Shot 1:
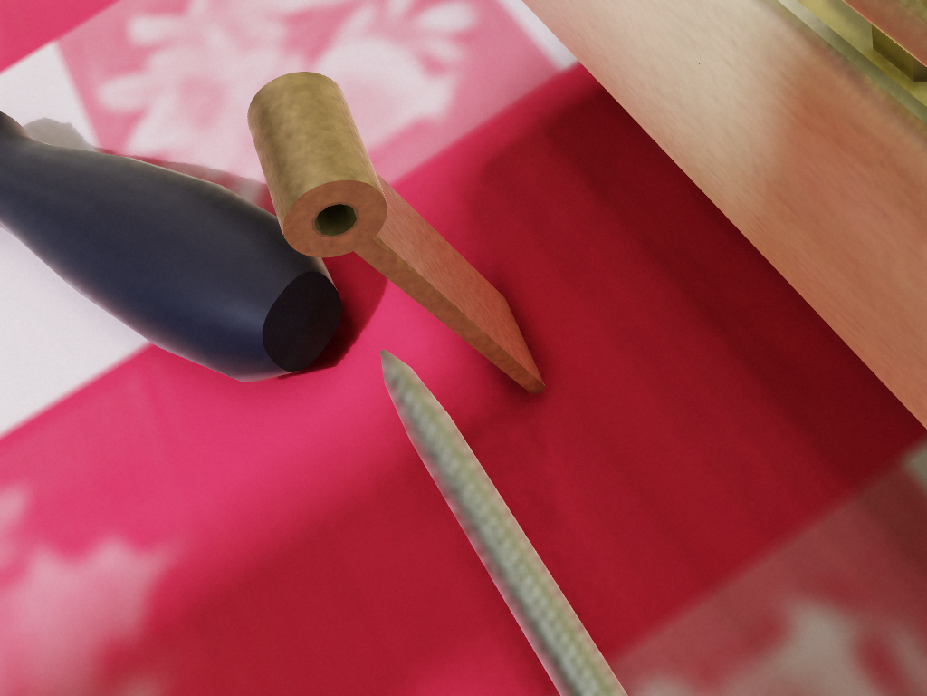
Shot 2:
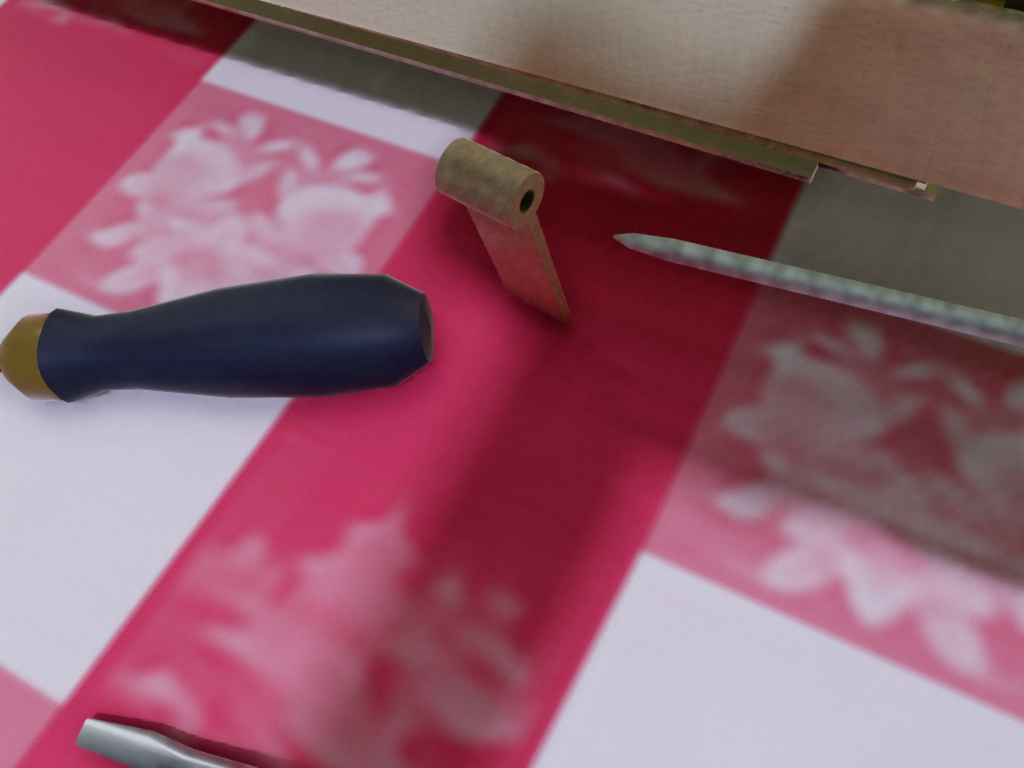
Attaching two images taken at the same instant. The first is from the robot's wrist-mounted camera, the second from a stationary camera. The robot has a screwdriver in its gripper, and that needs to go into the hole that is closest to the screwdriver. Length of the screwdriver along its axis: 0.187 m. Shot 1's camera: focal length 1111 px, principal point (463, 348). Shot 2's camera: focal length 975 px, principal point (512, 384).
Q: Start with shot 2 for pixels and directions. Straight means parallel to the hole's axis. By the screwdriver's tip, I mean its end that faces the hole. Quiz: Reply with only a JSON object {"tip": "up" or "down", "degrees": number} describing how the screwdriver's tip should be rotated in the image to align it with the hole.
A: {"tip": "up", "degrees": 11.5}
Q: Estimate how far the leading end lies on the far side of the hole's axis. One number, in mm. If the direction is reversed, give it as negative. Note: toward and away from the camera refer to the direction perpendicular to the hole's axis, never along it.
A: -1.2
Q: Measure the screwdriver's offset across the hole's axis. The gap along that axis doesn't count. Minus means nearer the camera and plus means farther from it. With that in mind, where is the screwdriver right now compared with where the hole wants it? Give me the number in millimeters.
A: -1.2 mm
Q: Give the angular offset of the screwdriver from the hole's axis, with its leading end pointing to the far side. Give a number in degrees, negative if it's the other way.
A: -1.0
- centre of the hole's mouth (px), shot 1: (335, 220)
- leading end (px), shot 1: (383, 351)
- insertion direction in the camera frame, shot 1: [-0.32, -0.76, 0.56]
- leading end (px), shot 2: (613, 236)
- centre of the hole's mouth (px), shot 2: (526, 201)
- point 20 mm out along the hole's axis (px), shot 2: (607, 239)
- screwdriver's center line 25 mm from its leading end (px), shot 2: (735, 265)
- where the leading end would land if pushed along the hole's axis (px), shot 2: (527, 194)
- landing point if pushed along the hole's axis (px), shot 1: (332, 210)
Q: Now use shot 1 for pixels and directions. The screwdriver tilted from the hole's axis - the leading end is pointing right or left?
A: left
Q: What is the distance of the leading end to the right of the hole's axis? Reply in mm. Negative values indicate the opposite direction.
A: 0.0
